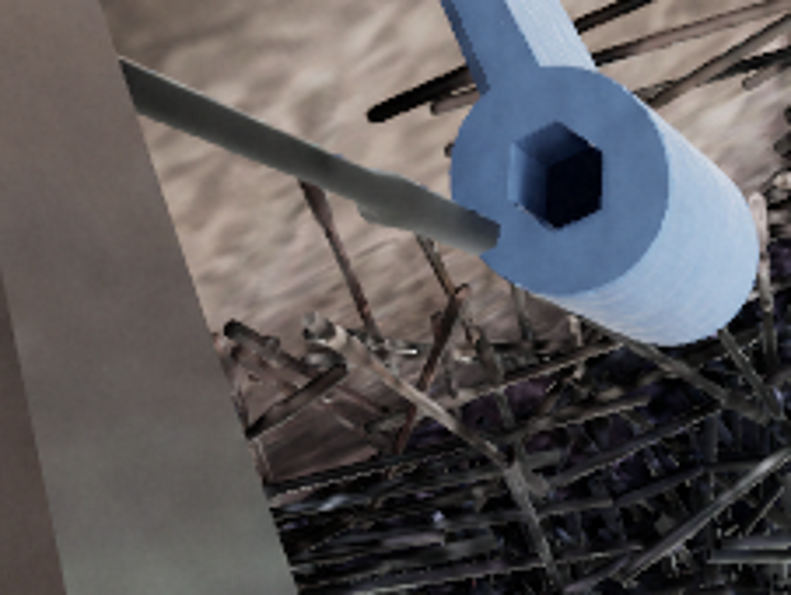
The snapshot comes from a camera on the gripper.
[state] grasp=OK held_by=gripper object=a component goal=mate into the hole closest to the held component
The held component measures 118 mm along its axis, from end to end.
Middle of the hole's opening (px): (554, 175)
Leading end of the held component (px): (486, 238)
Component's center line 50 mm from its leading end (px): (204, 115)
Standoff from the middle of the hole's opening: 0.0023 m
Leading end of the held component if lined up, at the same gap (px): (546, 170)
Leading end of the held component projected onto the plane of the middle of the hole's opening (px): (495, 242)
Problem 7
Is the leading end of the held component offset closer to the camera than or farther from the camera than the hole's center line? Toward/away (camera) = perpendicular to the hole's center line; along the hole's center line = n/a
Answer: Farther
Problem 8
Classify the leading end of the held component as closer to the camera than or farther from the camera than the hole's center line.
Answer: Farther
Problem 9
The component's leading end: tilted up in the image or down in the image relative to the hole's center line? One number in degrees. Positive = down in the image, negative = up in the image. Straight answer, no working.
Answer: -1
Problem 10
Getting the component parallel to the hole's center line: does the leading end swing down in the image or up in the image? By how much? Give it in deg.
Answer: Down, 1°
